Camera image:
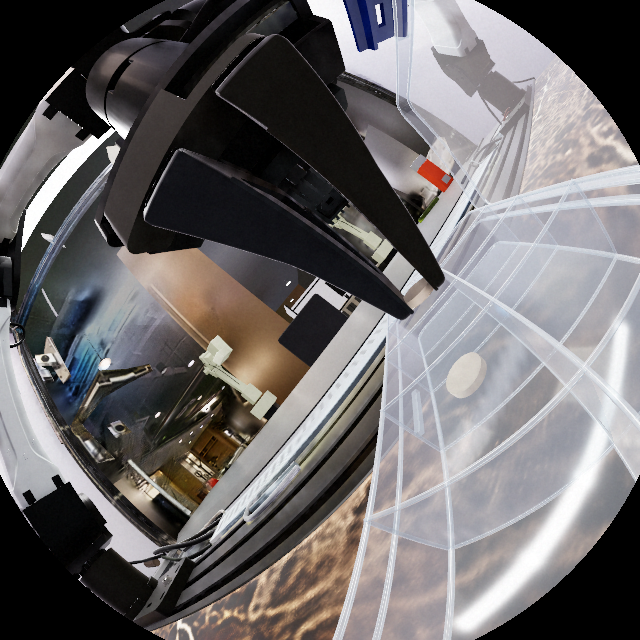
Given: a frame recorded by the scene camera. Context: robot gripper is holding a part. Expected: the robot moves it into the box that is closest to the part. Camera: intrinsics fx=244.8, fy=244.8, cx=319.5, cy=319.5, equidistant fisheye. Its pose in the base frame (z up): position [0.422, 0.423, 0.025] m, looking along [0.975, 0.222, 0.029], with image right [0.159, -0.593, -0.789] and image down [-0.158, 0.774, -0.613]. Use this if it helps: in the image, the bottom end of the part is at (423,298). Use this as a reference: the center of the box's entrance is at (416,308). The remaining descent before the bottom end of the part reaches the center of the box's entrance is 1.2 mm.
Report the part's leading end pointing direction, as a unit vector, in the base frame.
[0.04, 0.10, -0.99]

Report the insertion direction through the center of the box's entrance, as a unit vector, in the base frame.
[0.00, 0.00, -1.00]

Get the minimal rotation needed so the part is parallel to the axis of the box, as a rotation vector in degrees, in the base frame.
[-6, 2, 0]

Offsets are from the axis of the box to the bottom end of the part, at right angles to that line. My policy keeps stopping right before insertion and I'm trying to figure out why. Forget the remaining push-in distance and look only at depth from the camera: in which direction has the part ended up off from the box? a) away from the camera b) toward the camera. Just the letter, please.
b

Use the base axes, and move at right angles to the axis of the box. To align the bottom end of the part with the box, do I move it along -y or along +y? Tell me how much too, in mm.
3 mm +y

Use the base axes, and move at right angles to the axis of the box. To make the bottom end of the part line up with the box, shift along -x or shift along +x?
+x

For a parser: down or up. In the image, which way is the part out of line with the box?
up

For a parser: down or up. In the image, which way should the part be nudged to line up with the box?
down

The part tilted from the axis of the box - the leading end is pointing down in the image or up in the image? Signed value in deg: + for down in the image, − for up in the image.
6

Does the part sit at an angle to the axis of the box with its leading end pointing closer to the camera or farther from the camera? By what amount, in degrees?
2 degrees farther

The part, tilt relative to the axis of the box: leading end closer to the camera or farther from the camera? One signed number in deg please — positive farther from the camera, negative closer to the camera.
2

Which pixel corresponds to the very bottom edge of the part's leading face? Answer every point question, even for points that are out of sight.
(409,312)

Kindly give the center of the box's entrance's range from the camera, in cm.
8.1 cm

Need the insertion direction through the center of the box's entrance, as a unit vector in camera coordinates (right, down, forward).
[0.79, 0.61, -0.03]

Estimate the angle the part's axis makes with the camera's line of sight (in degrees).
74

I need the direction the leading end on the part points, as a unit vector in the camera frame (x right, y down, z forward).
[0.73, 0.68, 0.03]

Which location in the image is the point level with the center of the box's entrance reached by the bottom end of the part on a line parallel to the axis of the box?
(426,301)

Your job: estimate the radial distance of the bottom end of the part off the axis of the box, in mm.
6
